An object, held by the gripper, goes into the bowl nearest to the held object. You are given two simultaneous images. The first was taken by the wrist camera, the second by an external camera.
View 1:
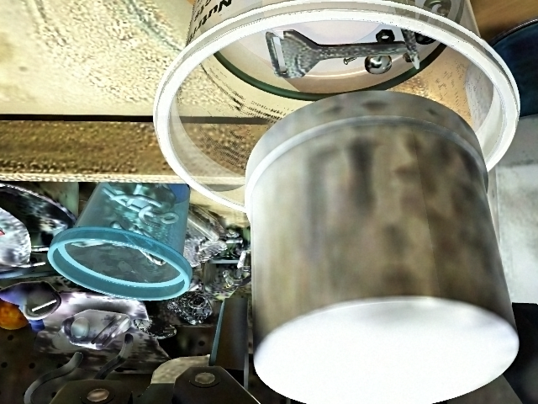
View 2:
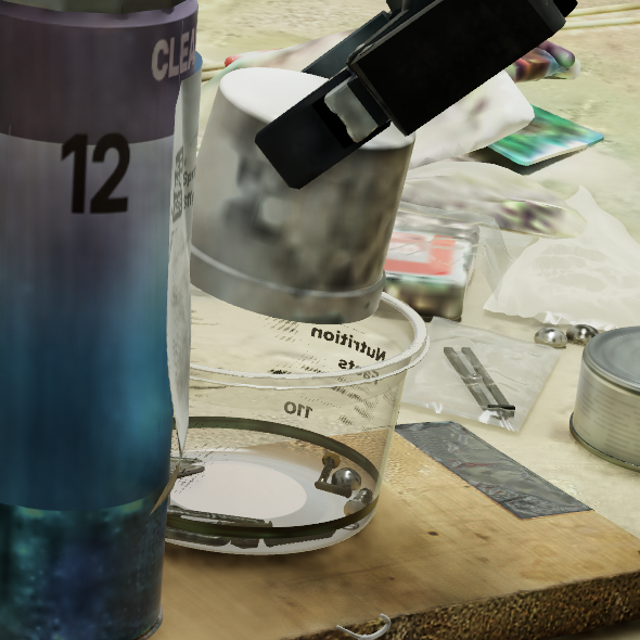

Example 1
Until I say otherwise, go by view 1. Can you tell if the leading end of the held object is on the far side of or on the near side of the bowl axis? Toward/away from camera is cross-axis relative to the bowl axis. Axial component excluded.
near side
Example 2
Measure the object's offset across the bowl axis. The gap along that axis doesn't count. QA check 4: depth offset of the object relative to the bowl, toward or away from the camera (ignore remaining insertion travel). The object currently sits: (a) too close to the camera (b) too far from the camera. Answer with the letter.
a
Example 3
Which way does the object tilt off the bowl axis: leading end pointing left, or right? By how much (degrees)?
left, 3°
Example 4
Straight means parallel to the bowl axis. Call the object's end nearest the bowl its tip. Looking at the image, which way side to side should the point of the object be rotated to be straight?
Right
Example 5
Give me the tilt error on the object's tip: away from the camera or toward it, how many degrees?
Away from the camera, 9°
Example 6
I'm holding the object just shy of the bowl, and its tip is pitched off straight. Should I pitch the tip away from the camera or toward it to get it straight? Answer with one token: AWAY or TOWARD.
TOWARD
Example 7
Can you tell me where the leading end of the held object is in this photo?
[361, 179]
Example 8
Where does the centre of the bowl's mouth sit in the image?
[329, 143]
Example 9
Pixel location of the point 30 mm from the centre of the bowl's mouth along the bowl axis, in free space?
[331, 225]
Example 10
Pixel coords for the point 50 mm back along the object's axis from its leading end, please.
[380, 330]
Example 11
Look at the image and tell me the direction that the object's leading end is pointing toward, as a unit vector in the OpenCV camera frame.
[-0.01, -0.78, 0.62]
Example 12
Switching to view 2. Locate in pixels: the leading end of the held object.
[272, 275]
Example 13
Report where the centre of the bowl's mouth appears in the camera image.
[251, 315]
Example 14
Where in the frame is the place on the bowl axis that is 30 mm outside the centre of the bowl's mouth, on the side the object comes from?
[260, 228]
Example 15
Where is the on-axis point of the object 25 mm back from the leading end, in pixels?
[292, 205]
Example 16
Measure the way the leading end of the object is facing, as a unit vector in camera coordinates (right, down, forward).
[-0.29, 0.88, 0.37]
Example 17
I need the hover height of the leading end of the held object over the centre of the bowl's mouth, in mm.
17 mm
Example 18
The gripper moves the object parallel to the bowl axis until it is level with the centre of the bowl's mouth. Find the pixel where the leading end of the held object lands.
[267, 326]
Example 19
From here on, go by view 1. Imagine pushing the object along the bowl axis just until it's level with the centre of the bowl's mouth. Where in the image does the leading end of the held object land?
[359, 131]
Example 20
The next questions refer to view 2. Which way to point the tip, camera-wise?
Toward the camera.
